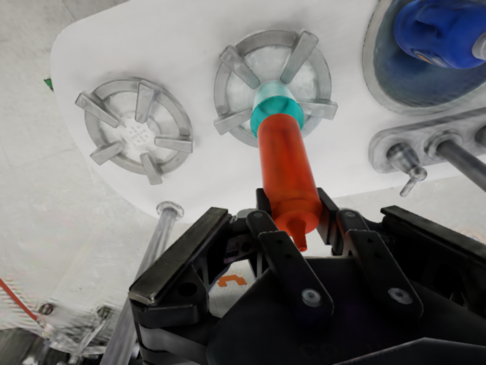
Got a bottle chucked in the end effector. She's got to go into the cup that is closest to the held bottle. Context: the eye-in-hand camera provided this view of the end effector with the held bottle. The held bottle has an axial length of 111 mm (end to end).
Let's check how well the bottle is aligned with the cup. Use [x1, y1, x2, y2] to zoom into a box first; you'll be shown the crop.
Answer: [170, 70, 370, 270]
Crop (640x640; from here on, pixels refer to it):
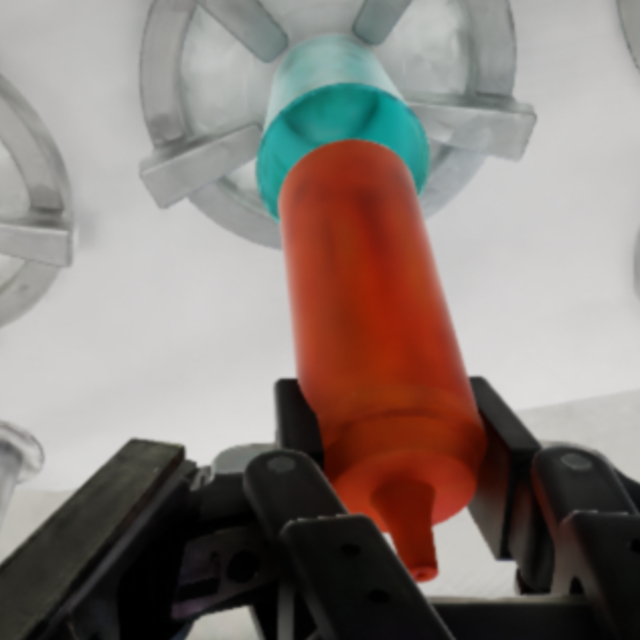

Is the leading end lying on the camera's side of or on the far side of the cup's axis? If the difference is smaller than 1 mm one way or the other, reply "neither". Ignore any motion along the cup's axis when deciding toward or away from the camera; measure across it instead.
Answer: neither

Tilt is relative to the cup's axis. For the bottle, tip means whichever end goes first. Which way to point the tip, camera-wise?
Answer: Away from the camera.

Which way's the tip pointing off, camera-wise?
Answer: Toward the camera.

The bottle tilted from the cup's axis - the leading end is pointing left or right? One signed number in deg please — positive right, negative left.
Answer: -1

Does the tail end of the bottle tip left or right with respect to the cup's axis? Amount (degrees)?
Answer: 1° right

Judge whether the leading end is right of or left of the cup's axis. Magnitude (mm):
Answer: 0.3 mm left

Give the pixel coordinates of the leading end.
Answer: (345, 197)

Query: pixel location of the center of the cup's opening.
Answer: (342, 170)

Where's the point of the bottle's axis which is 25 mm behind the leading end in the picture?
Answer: (356, 255)

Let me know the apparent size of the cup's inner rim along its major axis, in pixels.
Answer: 168

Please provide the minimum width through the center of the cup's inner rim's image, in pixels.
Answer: 152

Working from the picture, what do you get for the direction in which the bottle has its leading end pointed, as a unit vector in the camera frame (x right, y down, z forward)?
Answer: [-0.01, -0.71, 0.70]

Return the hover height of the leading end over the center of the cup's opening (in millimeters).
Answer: 15.7

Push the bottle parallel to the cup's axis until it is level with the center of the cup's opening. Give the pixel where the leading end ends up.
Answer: (341, 172)
